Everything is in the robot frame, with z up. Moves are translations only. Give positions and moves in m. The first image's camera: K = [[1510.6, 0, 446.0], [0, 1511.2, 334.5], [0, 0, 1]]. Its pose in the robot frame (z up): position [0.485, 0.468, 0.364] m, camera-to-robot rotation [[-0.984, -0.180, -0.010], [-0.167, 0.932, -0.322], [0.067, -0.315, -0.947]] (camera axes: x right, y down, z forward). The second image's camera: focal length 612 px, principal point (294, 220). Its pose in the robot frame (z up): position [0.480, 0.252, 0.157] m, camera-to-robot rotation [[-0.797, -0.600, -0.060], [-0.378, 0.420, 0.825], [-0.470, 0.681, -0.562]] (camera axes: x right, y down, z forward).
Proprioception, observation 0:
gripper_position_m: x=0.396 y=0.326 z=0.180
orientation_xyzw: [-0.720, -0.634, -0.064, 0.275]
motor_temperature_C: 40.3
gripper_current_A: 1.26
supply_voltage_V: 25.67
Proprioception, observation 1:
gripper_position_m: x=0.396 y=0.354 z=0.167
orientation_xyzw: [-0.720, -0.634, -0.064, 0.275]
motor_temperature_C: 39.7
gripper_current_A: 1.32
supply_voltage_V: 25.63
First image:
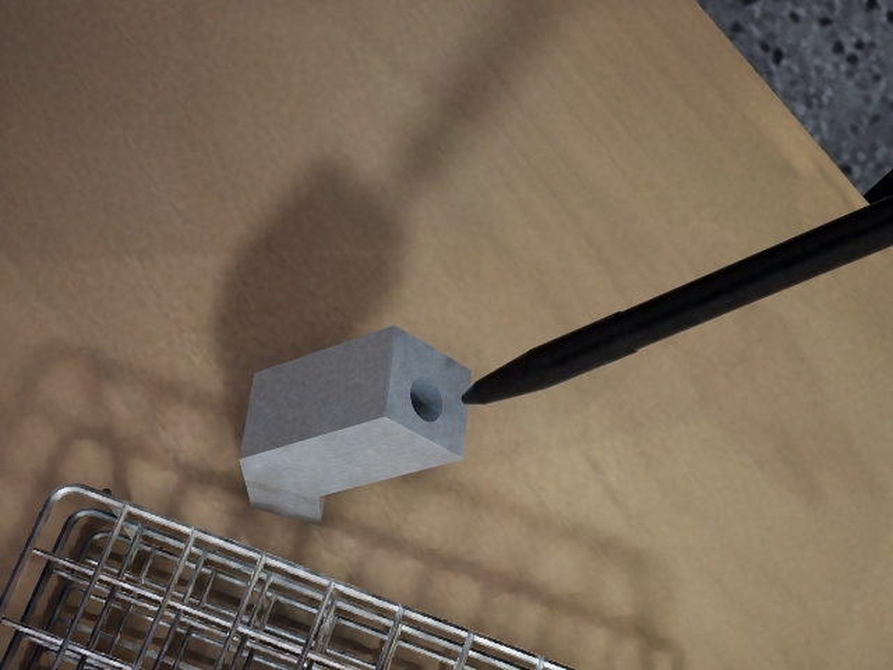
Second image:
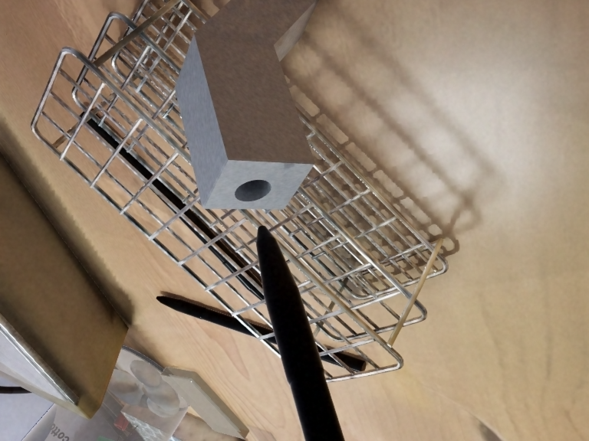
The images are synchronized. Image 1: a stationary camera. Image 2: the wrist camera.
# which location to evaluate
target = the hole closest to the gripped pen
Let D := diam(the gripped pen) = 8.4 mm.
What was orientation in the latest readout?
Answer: [-0.720, -0.634, -0.064, 0.275]

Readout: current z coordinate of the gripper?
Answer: 0.167

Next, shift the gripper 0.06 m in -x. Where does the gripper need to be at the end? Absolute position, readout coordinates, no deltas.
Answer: x=0.336 y=0.354 z=0.167

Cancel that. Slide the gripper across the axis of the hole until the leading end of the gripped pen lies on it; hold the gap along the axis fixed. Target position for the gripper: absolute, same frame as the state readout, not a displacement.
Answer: x=0.397 y=0.352 z=0.167

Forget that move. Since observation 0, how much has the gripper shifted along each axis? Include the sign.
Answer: x=0.000 y=0.028 z=-0.013
